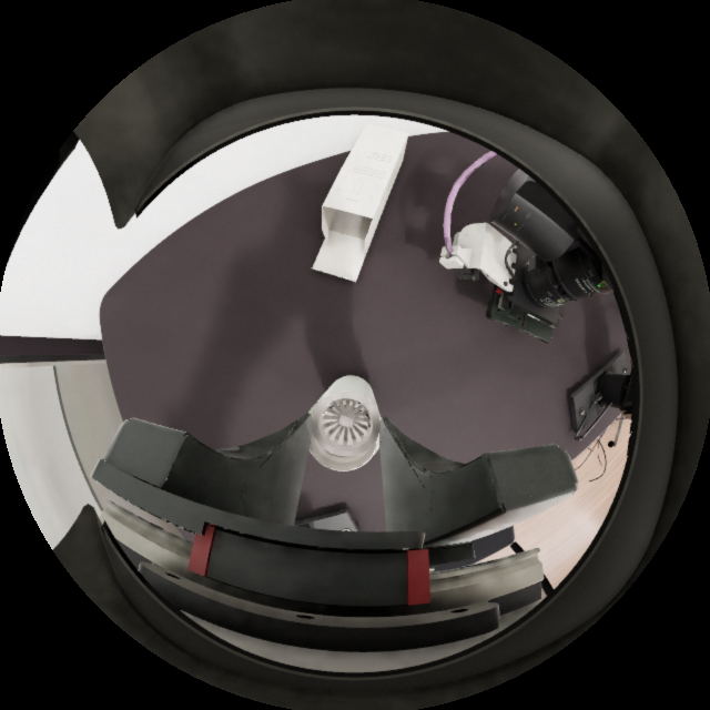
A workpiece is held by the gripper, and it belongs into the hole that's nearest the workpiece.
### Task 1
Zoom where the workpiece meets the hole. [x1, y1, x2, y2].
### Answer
[250, 310, 450, 510]
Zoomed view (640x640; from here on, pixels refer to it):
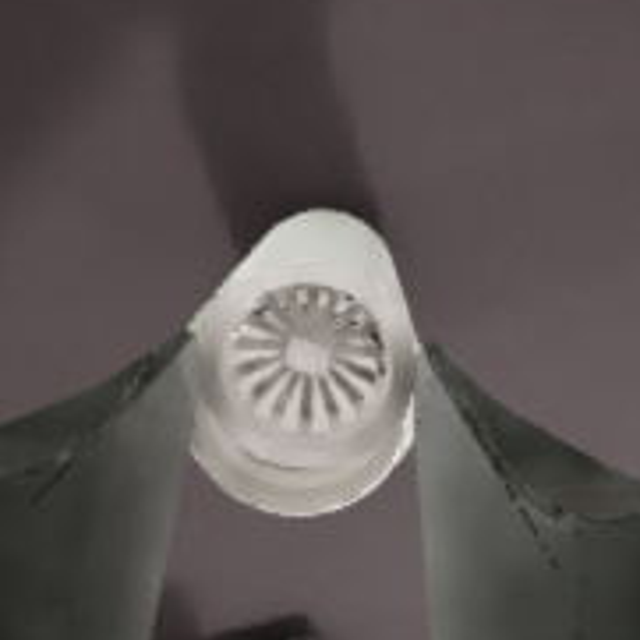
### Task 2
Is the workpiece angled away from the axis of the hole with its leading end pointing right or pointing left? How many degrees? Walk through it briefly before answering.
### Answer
Leading end at (310, 346)
10 mm back along its center line: (307, 358)
If it were straight, that would be at (307, 359)
The difference has a component of 0.2 px right
At about 5.02 px/mm, that's 0.2 / 5.02 = 0.0 mm
Its rear end leans asin(0.0 / 10) = 0° that way
=> 0°
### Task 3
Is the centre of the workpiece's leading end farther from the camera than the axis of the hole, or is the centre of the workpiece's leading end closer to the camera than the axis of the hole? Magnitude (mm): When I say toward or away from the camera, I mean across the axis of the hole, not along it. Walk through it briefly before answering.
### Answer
Leading end at (310, 346), hole at (293, 414)
Gap along the axis ≈ 0.5 mm
Pushed straight in, it lands at (310, 345)
Its miss has a component of 70.9 px closer to the camera
Scale that way ≈ 4.37 px/mm
Offset = 70.9 / 4.37 = 16.2 mm
=> 16.2 mm closer
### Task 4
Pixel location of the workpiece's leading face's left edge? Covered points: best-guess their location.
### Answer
(239, 330)
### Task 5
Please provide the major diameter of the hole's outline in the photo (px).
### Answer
219
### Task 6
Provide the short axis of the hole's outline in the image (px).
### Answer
200
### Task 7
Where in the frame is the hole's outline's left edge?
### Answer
(186, 389)
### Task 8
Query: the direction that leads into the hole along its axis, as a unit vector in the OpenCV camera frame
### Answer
[0.02, -0.01, 1.00]
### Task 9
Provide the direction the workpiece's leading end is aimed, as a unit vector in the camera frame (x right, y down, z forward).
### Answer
[0.02, 0.00, 1.00]
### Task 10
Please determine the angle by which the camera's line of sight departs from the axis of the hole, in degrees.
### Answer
20
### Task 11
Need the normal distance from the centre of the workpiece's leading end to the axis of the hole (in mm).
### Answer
16.2
